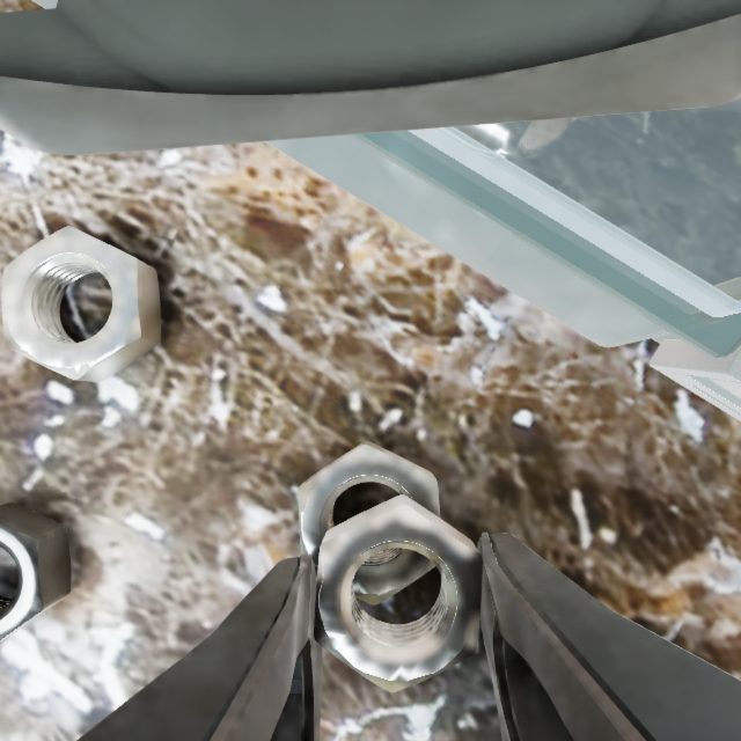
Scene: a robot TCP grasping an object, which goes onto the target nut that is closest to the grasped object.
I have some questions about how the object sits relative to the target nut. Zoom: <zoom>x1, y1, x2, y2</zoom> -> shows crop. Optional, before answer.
<zoom>230, 301, 670, 741</zoom>
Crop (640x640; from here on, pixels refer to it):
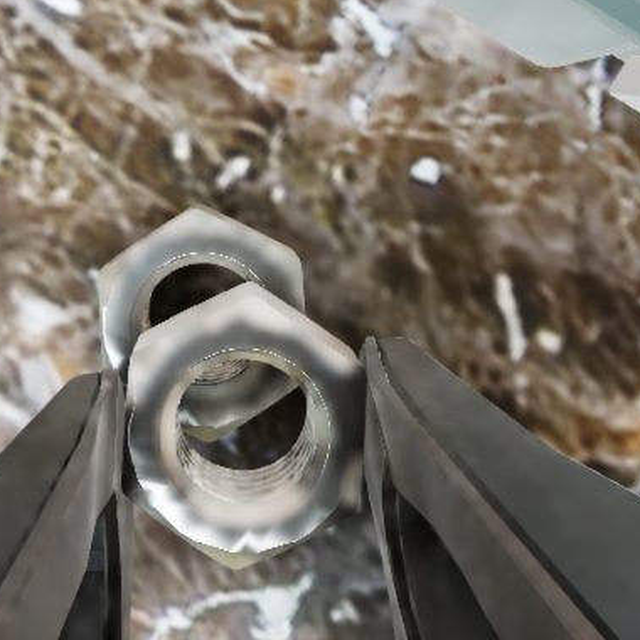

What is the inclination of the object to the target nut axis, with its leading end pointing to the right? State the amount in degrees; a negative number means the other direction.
0

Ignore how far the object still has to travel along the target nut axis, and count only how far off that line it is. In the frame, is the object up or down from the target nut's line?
It's down from the line in the frame.

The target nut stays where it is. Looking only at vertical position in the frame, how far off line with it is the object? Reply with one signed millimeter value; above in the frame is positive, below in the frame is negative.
-8 mm

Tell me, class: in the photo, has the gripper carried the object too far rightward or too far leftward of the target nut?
It has carried it too far rightward.

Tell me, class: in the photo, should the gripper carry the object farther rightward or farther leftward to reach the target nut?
It should carry it farther leftward.

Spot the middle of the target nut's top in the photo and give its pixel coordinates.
[202, 326]

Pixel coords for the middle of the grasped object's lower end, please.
[241, 402]

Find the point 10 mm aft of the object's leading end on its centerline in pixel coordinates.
[243, 428]

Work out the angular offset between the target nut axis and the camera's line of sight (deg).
10

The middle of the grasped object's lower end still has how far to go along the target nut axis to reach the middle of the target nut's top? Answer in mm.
Unclear when looking along the axis: roughly 0 to 6 mm. A side view would settle it.

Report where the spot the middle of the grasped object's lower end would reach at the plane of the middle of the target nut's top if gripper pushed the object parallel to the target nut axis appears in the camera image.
[241, 394]
